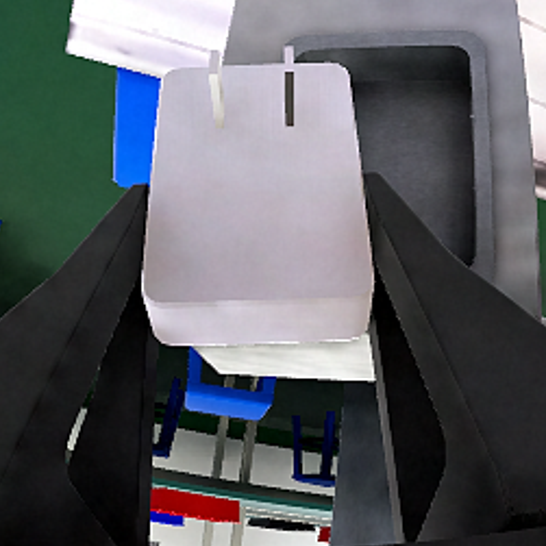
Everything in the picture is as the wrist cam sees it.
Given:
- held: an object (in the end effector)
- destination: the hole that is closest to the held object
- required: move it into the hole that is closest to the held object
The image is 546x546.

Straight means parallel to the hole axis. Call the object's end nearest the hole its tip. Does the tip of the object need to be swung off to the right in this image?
Yes.

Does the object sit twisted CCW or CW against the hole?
It sits twisted 9° CCW.

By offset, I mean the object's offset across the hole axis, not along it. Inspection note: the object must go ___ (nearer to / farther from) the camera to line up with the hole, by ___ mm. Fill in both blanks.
Farther from, 13.7 mm

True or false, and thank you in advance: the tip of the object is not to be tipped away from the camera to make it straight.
False

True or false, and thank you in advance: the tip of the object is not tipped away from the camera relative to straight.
True

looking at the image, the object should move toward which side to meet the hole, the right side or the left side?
the right side
